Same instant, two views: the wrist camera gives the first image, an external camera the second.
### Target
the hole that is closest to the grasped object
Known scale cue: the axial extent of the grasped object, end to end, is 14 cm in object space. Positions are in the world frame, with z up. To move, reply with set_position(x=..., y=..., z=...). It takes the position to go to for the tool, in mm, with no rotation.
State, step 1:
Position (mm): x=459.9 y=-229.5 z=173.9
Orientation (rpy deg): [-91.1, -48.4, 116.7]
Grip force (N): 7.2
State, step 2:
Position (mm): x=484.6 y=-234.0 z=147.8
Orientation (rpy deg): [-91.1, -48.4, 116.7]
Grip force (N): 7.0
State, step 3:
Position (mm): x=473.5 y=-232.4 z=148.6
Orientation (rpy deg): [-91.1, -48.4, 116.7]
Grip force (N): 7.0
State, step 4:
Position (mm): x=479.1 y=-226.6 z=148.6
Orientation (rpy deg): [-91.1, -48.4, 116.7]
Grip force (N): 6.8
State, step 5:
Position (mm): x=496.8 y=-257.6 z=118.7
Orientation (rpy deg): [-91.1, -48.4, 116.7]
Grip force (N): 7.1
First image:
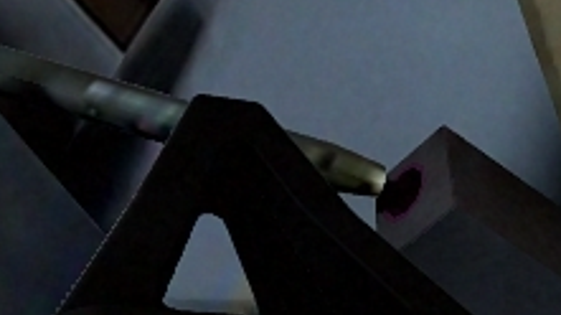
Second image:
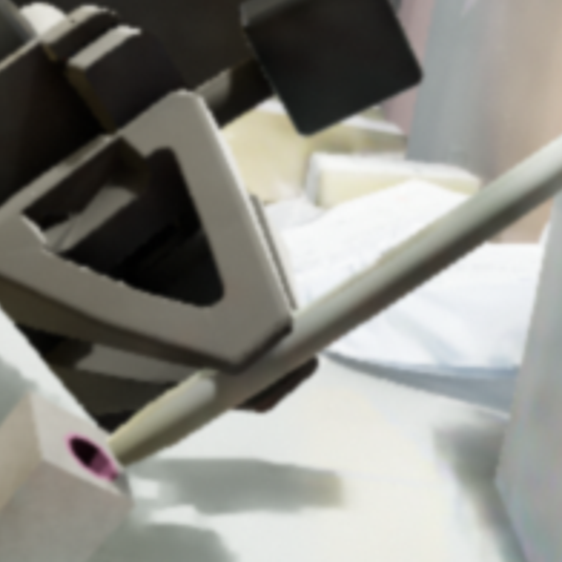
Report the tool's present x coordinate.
496.8 mm

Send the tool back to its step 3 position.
set_position(x=473.5, y=-232.4, z=148.6)
